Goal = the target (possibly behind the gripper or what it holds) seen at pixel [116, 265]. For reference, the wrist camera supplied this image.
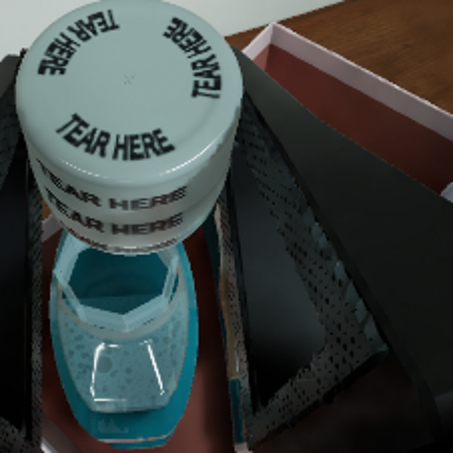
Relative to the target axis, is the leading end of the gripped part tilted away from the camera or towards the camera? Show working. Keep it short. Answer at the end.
If it were straight, the gripped part would be seen about 29° from end-on
It's seen about 24° from end-on
Its back end leans 29 - 24 = 5° towards the camera, so its leading end points away from the camera
Answer: Away
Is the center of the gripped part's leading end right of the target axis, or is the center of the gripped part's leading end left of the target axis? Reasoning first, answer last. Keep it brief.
Leading end at x=131, y=174, target at x=116, y=265
Gap along the axis ≈ 28.5 mm
Pushed straight on, it lands at x=135, y=234
Its miss has a component of 22.5 px right
Scale that way ≈ 4.65 px/mm
Offset = 22.5 / 4.65 = 4.8 mm
Answer: Right
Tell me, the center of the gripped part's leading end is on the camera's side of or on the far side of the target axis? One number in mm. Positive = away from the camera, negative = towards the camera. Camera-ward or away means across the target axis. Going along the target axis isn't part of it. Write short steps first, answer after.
Leading end at x=131, y=174, target at x=116, y=265
Gap along the axis ≈ 28.5 mm
Pushed straight on, it lands at x=135, y=234
Its miss has a component of 28.3 px away from the camera
Scale that way ≈ 4.05 px/mm
Offset = 28.3 / 4.05 = 7.0 mm
Answer: 7.0
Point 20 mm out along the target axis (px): x=110, y=229
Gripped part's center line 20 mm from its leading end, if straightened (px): x=127, y=111
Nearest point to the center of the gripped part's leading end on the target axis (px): x=107, y=210
